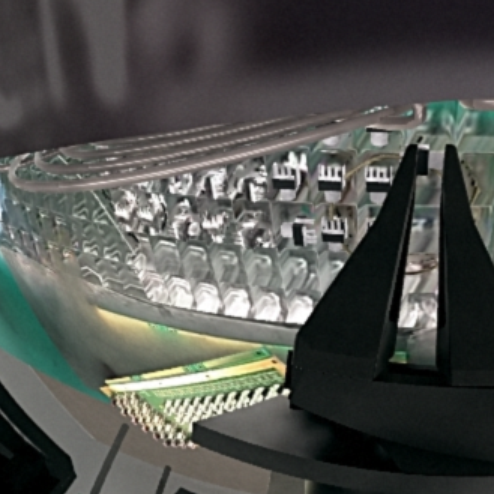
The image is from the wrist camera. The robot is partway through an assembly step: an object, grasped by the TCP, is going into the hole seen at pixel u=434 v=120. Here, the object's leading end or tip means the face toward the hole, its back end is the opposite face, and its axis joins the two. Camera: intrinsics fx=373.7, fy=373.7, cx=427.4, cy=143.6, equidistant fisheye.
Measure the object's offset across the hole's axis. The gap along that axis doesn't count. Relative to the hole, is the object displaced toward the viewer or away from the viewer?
Away from the viewer

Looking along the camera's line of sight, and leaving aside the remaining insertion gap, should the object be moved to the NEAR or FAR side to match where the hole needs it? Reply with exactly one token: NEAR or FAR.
NEAR

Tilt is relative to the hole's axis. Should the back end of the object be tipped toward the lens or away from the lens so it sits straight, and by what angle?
Away from the lens, 10°

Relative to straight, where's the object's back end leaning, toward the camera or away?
It's leaning toward the camera.

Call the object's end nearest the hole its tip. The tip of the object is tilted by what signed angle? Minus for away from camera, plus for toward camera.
-10°

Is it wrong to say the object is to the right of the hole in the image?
Yes

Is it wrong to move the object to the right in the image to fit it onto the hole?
No

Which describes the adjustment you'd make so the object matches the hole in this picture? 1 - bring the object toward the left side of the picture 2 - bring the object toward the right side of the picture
2
